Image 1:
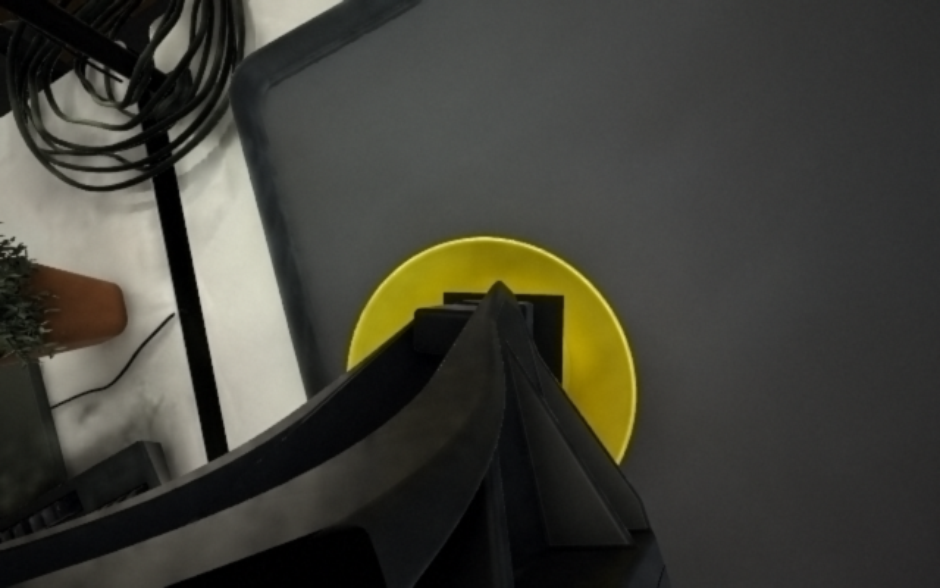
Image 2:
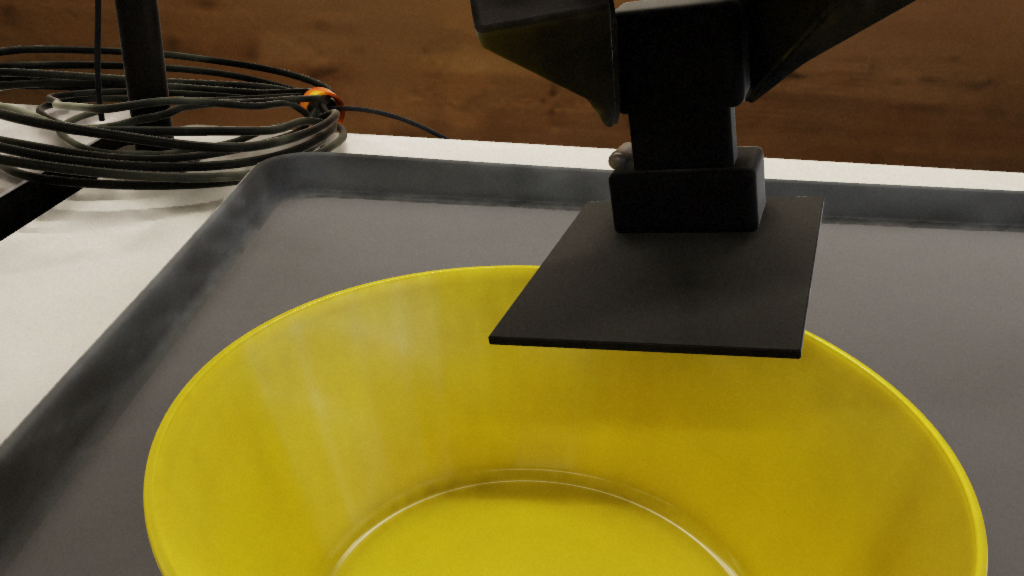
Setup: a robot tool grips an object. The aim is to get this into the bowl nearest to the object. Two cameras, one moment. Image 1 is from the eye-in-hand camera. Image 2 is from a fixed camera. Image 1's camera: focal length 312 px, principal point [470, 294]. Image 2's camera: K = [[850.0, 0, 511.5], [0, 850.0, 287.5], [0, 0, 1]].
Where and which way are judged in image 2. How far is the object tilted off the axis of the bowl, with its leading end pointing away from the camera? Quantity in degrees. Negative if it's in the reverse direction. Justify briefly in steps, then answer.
If it were straight, the object would be seen about 67° from end-on
It's seen about 64° from end-on
Its rear end leans 67 - 64 = 3° towards the camera, so its leading end points away from the camera
Answer: 3
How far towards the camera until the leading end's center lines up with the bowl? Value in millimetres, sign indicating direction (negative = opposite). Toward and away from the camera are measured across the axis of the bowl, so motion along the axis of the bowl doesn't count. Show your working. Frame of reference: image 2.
Image 2: leading end at [671, 267], bowl at [560, 419]
Image 1: leading end at [498, 366], bowl at [476, 381]
Let g be the gap along the axis, d the offset away from image 2's camera, and s the offset to the right in image 2
s ≈ 20.8 mm
In image 2 it looks 35.7 mm out along the axis: 0.83 g + 0.55 d - 0.03 s = 35.7
In image 1 it looks 2.7 mm across the axis (right is positive): -0.79 d + 0.61 s = 2.7
Solving: g = 35.4 mm, d = 12.6 mm
Answer: 12.6
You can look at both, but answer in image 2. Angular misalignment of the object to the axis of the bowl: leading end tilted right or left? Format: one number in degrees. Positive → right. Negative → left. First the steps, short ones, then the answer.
Leading end at [671, 267]
50 mm back along its center line: [649, 40]
If it were straight, that would be at [704, 36]
The difference has a component of 54.9 px left
At about 5.14 px/mm, that's 54.9 / 5.14 = 10.7 mm
Its rear end leans asin(10.7 / 50) = 12° that way, so its leading end points right
Answer: 12
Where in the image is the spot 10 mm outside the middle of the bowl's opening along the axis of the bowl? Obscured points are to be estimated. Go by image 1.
[473, 385]
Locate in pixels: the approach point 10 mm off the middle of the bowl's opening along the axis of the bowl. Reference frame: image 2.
[564, 382]
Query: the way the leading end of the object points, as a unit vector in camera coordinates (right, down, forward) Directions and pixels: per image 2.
[0.17, 0.88, 0.44]
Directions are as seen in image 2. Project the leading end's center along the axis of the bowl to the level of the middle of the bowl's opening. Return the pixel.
[652, 402]
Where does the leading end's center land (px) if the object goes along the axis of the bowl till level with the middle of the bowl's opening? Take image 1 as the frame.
[506, 356]
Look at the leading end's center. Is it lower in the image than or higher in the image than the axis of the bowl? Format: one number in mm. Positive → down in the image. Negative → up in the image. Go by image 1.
-15.7
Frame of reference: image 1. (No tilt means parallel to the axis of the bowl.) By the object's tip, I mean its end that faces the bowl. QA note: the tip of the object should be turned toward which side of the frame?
Left
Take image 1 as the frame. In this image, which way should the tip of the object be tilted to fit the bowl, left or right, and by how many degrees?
Left, 12 degrees
